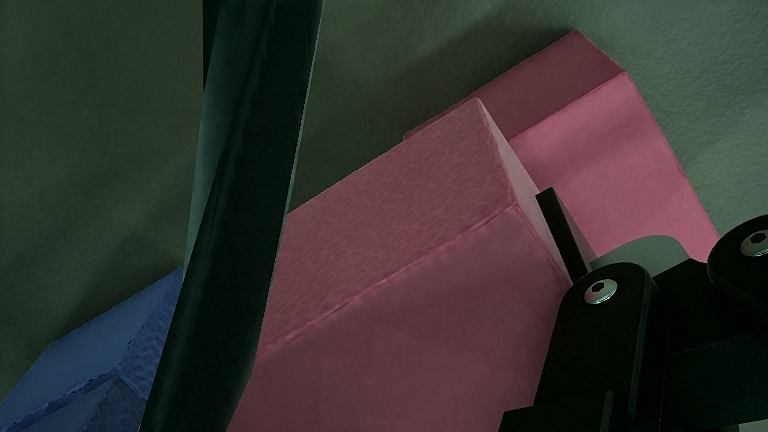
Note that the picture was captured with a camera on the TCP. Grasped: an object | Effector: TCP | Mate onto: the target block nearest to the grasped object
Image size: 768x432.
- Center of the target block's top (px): [572, 241]
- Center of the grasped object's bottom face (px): [430, 273]
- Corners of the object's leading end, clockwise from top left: [244, 240], [476, 92], [615, 307], [394, 421]
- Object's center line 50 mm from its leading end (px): [430, 420]
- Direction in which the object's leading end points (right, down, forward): [0.06, -0.40, 0.92]
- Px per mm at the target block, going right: 4.3
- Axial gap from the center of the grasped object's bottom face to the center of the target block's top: 15.9 mm
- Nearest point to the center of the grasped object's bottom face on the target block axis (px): [585, 273]
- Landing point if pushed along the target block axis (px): [430, 242]
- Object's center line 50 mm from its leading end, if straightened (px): [434, 421]

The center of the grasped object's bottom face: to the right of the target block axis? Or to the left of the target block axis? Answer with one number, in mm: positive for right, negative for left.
-32.8

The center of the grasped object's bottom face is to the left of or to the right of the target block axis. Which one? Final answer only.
Left

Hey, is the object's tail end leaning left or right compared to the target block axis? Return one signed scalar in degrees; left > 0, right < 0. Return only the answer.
+1

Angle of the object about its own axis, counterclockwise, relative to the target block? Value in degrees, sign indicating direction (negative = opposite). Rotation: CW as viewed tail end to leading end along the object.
+1

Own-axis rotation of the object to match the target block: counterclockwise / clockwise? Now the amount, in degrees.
Clockwise, 1 degree

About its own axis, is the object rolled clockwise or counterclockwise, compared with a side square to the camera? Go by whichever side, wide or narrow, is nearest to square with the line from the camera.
Counterclockwise
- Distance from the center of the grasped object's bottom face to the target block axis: 33.6 mm
